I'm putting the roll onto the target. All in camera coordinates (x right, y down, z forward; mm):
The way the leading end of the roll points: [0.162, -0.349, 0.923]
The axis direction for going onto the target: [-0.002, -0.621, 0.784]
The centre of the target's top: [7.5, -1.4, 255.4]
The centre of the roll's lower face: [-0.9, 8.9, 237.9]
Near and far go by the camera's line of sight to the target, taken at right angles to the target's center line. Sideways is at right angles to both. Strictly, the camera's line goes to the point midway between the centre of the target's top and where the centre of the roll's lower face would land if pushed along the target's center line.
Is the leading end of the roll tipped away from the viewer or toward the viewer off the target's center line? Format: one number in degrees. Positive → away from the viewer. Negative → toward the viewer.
17.9
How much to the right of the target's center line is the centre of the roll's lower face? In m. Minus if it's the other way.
-0.008
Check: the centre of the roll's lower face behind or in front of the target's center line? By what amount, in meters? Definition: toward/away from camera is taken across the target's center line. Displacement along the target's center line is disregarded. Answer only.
in front, 0.003 m
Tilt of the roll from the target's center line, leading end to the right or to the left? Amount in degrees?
right, 9.0°
